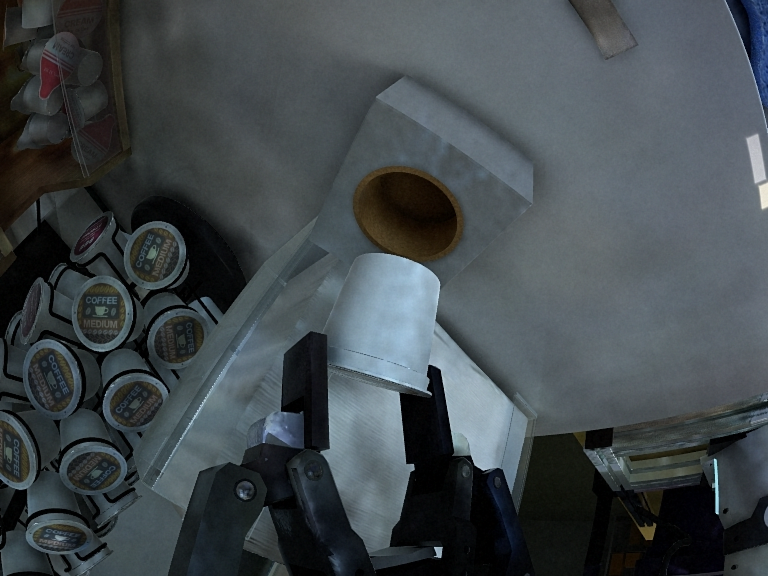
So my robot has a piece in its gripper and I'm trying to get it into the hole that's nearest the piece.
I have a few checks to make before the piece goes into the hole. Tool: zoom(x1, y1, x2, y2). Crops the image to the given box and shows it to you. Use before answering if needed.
zoom(250, 90, 610, 450)
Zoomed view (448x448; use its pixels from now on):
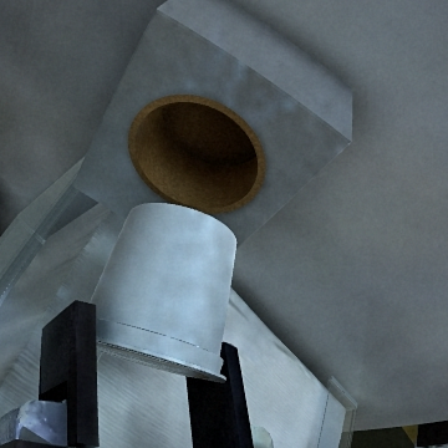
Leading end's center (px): (182, 228)
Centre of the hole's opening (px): (194, 159)
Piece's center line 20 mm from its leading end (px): (166, 285)
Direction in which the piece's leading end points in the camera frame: [0.27, -0.91, 0.32]
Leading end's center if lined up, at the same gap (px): (176, 191)
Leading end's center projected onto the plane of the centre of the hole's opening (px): (198, 194)
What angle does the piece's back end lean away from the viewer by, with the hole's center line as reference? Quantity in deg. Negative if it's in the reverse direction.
+20
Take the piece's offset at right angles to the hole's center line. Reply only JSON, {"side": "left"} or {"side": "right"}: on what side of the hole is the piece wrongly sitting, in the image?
{"side": "right"}
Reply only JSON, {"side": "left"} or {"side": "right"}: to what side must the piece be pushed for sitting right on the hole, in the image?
{"side": "left"}
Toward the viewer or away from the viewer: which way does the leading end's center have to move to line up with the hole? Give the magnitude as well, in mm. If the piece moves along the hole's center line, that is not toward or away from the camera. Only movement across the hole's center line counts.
Toward, 14 mm
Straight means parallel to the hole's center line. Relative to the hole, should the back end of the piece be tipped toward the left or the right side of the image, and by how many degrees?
Toward the left side, 9 degrees
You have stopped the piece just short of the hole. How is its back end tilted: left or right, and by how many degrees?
Right, 9°
